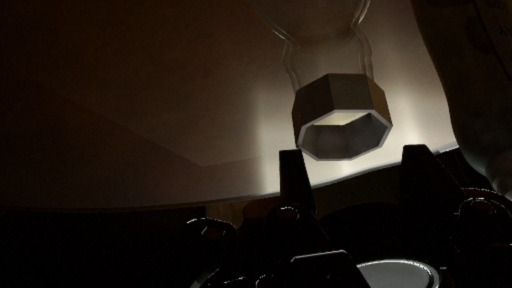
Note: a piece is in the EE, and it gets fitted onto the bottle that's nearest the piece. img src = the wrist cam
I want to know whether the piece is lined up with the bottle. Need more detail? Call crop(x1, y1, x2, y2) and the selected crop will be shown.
crop(252, 28, 512, 288)
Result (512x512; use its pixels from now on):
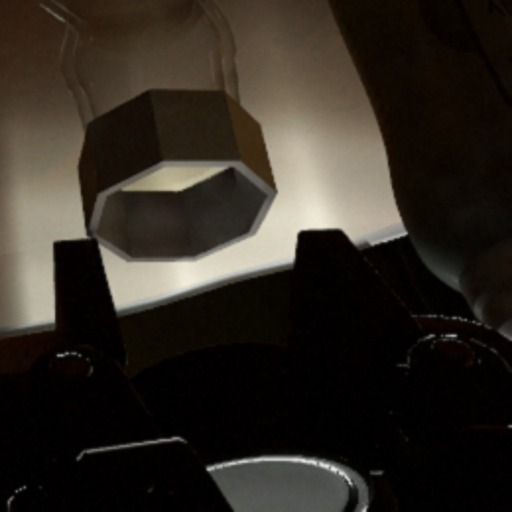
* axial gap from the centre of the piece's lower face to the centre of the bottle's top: 29.8 mm
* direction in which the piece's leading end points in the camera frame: [-0.06, -0.75, 0.66]
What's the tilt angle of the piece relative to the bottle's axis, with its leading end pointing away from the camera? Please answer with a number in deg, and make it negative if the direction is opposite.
+8
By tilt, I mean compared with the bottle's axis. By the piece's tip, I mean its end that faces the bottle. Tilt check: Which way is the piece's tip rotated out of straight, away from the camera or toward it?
The tip is rotated 8° away from the camera.
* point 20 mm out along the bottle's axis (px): [202, 327]
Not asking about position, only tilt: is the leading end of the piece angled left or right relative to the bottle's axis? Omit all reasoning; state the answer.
left
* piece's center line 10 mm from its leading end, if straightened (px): [231, 474]
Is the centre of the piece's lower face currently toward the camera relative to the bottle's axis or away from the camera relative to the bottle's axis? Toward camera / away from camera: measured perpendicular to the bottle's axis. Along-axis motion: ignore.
away
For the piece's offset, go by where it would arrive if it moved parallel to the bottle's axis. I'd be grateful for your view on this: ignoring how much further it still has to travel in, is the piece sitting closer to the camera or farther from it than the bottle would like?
farther
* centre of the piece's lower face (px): [218, 408]
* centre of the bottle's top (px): [180, 214]
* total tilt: 8 degrees
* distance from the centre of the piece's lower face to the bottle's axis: 7.3 mm
